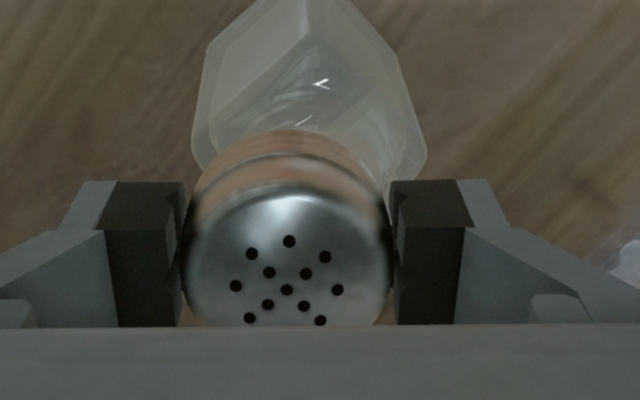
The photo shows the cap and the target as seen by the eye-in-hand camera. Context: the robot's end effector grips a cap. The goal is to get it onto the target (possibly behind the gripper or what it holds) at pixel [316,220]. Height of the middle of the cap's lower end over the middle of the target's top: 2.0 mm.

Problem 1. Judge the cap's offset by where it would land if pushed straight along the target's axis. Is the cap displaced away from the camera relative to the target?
No
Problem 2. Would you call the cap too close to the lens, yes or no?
Yes
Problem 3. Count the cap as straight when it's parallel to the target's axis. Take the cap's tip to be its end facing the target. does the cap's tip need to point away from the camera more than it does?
no
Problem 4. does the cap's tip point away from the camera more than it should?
yes
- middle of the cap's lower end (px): [287, 224]
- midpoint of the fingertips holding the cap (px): [288, 215]
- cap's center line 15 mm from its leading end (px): [287, 265]
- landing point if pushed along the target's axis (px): [287, 218]
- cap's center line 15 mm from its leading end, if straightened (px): [288, 276]
